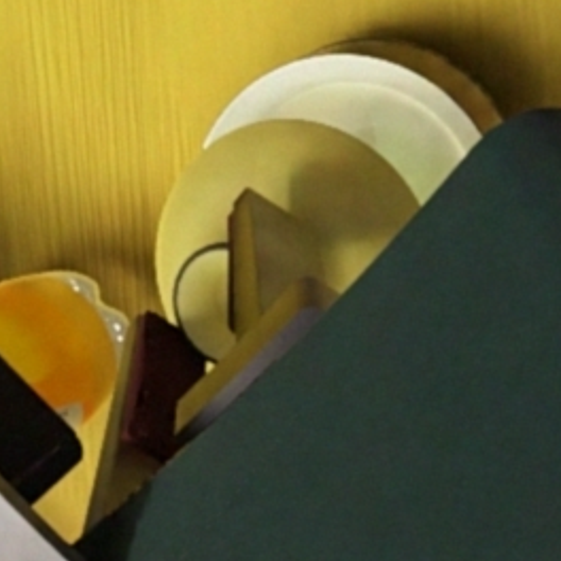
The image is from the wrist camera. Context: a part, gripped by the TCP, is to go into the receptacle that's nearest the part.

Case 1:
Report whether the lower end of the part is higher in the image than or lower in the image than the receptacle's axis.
Lower

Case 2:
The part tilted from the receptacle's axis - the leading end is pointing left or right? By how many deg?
Right, 4.1°
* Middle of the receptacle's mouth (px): [340, 223]
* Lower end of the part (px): [289, 273]
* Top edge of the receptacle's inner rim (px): [347, 60]
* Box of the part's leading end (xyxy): [159, 118, 439, 416]
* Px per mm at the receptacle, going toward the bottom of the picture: 3.6
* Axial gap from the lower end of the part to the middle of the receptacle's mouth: 27.2 mm
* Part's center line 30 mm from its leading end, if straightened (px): [239, 315]
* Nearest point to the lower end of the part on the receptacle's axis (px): [307, 251]
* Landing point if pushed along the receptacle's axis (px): [323, 243]
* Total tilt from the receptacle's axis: 5.0°
